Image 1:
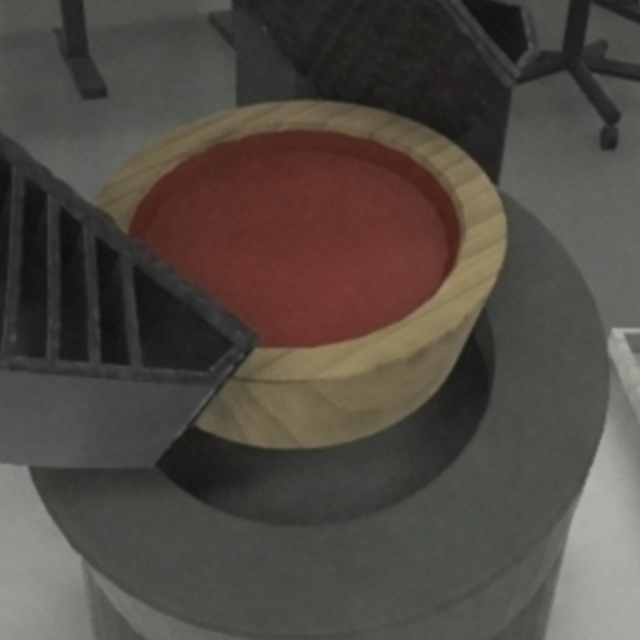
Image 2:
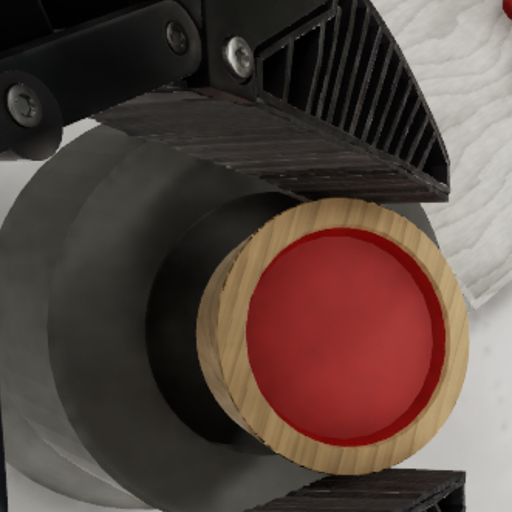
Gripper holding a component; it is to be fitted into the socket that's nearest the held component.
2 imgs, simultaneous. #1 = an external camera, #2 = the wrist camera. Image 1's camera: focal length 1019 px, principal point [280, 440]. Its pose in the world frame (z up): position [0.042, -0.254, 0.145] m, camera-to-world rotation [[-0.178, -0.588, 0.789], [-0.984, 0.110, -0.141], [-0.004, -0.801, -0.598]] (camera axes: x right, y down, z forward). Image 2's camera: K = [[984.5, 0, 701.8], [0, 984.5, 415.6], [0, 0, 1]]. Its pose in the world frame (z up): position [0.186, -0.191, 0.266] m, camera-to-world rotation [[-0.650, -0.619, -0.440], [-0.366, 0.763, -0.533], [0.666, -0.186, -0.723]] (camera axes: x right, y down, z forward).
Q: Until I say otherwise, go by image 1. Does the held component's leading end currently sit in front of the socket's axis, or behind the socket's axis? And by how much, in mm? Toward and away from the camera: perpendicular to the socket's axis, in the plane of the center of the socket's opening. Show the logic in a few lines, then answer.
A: Image 1: leading end at [297, 321], socket at [305, 354]
Image 2: leading end at [310, 338], socket at [283, 326]
Let g be the gap along the axis, d the offset away from image 1's camera, and s the offset to the right in image 1
s ≈ -0.5 mm
In image 1 it looks 4.6 mm out along the axis: 0.55 g + 0.83 d = 4.6
In image 2 it looks 5.3 mm out along the axis: 0.52 g - 0.7 d + 0.48 s = 5.3
Solving: g = 9.6 mm, d = -0.8 mm
Answer: 0.8 mm in front

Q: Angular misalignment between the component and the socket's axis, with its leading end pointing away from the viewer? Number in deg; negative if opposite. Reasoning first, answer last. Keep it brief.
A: Leading end at [297, 321]
10 mm back along its center line: [294, 265]
If it were straight, that would be at [290, 275]
The difference has a component of 9.9 px away from the viewer
At about 6.23 px/mm, that's 9.9 / 6.23 = 1.6 mm
Its tail end leans asin(1.6 / 10) = 9° that way, so its leading end points toward the viewer
Answer: -9

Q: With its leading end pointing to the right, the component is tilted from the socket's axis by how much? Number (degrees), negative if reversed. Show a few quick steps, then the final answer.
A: Leading end at [297, 321]
10 mm back along its center line: [294, 265]
If it were straight, that would be at [290, 275]
The difference has a component of 4.9 px to the right
At about 7.85 px/mm, that's 4.9 / 7.85 = 0.6 mm
Its tail end leans asin(0.6 / 10) = 3° that way, so its leading end points to the left
Answer: -3

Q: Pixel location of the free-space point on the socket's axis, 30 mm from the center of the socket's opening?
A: [286, 215]

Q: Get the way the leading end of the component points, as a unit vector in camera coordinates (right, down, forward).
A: [0.05, 0.62, 0.79]

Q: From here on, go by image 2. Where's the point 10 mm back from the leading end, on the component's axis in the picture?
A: [337, 338]

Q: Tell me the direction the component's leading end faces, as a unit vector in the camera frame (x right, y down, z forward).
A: [-0.77, -0.05, 0.64]

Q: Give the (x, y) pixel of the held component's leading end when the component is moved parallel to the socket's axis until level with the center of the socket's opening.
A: [283, 331]

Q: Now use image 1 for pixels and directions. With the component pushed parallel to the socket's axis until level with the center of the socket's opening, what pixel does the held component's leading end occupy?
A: [302, 359]
